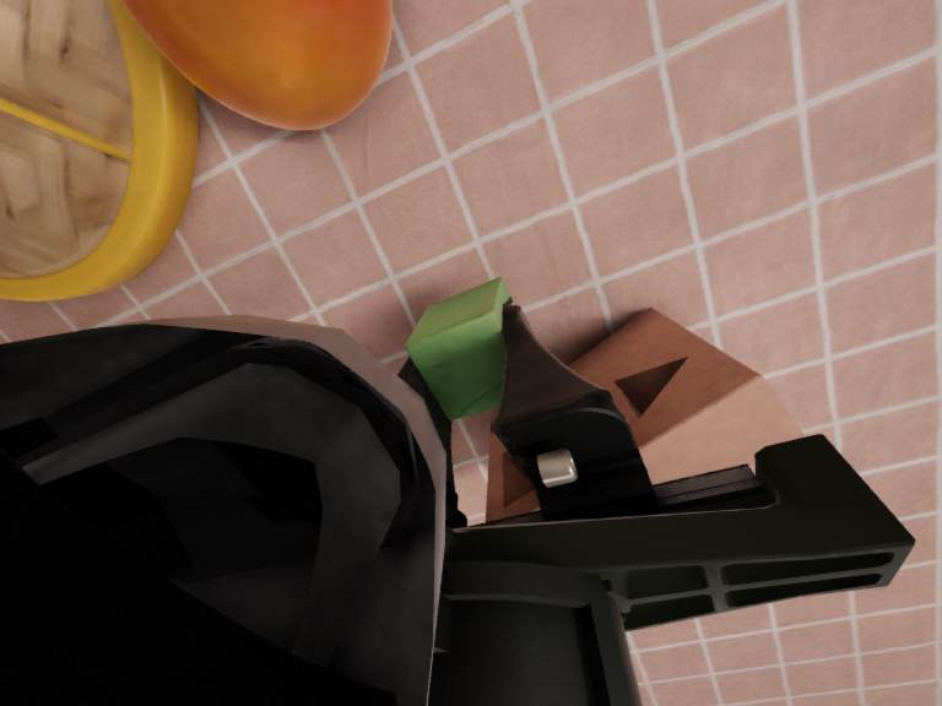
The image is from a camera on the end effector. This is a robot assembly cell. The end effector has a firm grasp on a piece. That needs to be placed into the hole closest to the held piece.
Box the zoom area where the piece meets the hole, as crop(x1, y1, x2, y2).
crop(340, 240, 690, 590)
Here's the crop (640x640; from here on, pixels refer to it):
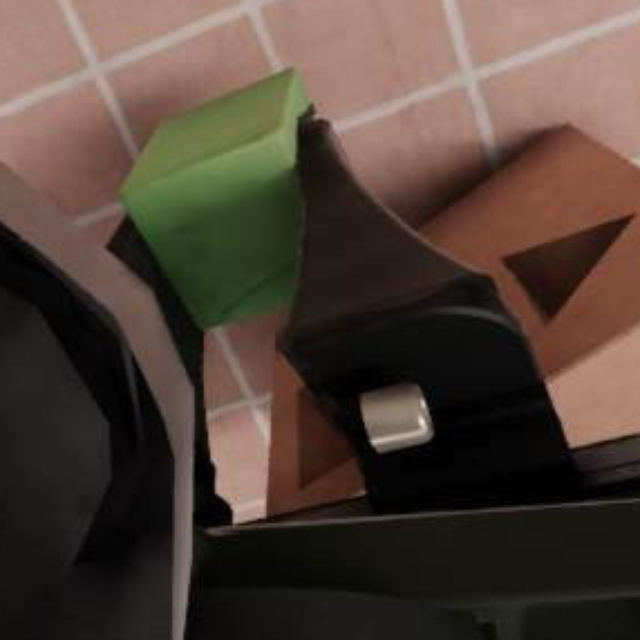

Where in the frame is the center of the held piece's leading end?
[281, 261]

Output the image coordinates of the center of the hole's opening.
[357, 396]

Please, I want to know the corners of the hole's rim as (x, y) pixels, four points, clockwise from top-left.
[297, 390], [408, 313], [437, 405], [297, 492]

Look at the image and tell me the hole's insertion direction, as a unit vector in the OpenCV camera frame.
[0.66, 0.72, 0.21]

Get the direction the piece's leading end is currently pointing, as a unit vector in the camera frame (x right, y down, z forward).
[0.44, 0.80, 0.41]

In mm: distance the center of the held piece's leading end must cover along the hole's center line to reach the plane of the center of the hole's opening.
35.6 mm

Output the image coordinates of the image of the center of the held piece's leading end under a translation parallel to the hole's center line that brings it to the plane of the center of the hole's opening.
[382, 370]

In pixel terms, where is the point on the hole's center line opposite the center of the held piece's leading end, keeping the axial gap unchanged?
[254, 288]

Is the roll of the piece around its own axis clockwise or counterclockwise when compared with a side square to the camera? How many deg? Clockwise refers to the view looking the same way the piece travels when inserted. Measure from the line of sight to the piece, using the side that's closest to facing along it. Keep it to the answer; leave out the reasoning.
clockwise, 22°

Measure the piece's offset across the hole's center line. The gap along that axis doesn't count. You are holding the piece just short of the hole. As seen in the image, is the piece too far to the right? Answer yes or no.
Yes

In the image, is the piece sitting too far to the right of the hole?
Yes

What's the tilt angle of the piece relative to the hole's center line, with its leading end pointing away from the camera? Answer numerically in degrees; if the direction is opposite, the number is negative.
13

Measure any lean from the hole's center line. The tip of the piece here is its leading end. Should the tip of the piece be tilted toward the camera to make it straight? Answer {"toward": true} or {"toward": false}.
{"toward": true}

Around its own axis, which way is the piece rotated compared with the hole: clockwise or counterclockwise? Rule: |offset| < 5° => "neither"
clockwise

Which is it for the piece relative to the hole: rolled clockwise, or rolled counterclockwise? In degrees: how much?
clockwise, 11°

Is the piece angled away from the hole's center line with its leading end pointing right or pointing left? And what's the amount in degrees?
left, 12°

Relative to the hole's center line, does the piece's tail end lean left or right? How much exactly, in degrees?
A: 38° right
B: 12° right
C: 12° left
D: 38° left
B
